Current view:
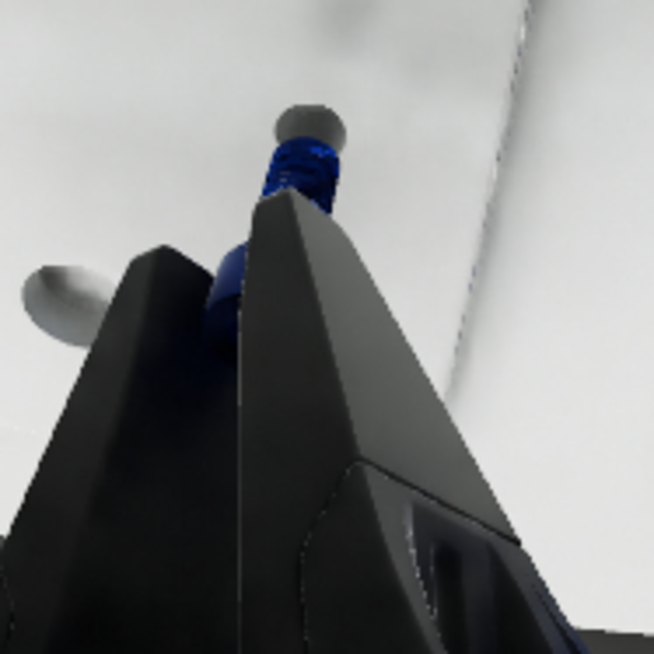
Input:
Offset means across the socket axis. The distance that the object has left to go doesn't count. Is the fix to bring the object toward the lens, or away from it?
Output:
Away from the lens, 3.7 mm.
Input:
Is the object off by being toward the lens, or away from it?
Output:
Toward the lens, 3.7 mm.
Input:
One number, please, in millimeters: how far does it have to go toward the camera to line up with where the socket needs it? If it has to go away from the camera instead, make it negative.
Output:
-3.7 mm
